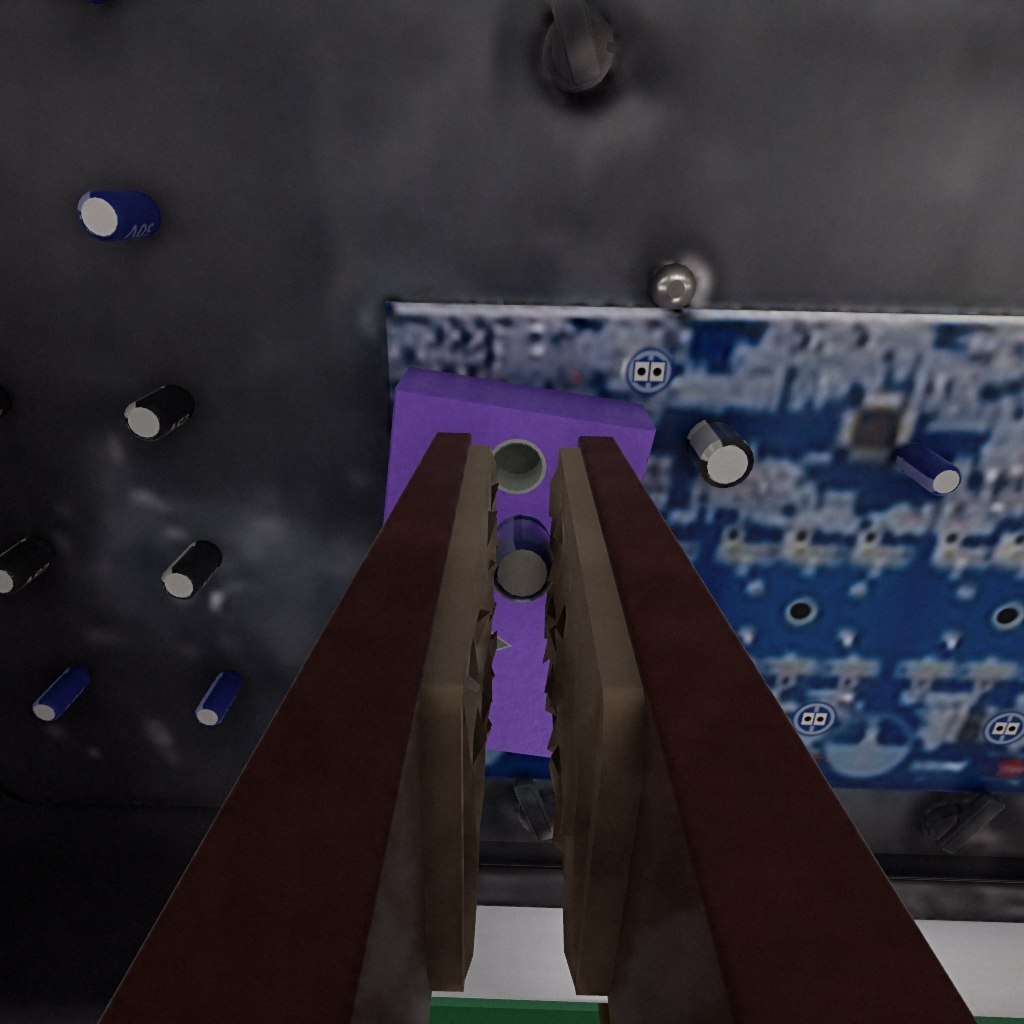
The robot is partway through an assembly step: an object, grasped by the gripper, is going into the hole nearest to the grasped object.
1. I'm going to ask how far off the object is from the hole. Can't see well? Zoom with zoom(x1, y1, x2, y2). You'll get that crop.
zoom(380, 390, 680, 690)
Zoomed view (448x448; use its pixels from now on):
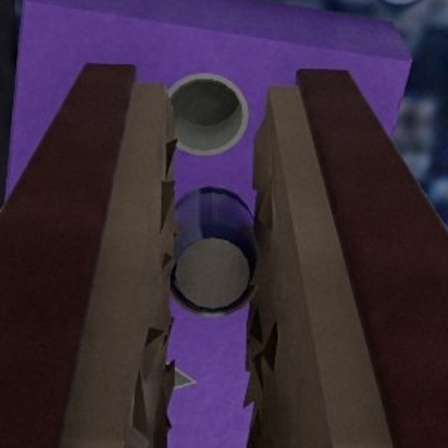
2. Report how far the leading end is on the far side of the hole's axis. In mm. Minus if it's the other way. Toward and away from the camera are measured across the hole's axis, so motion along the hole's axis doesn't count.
-1.7
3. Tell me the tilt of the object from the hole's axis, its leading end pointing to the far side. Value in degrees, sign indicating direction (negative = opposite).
+11
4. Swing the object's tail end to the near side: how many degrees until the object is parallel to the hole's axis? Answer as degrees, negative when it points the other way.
-11
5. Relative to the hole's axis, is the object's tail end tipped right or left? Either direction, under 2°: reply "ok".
ok
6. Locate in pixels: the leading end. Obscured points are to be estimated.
(210, 225)
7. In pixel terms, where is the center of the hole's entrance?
(204, 115)
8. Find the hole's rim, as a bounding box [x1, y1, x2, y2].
[165, 78, 242, 150]
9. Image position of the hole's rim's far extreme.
(203, 150)
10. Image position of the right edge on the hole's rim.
(243, 116)
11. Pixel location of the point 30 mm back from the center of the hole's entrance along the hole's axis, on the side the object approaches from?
(197, 269)
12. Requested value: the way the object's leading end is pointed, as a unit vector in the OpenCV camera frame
[0.00, -0.24, 0.97]
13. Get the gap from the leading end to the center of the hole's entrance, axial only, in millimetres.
26.4 mm
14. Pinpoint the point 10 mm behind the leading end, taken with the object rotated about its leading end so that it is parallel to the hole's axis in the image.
(209, 296)
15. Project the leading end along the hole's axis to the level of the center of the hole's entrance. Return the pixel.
(213, 98)
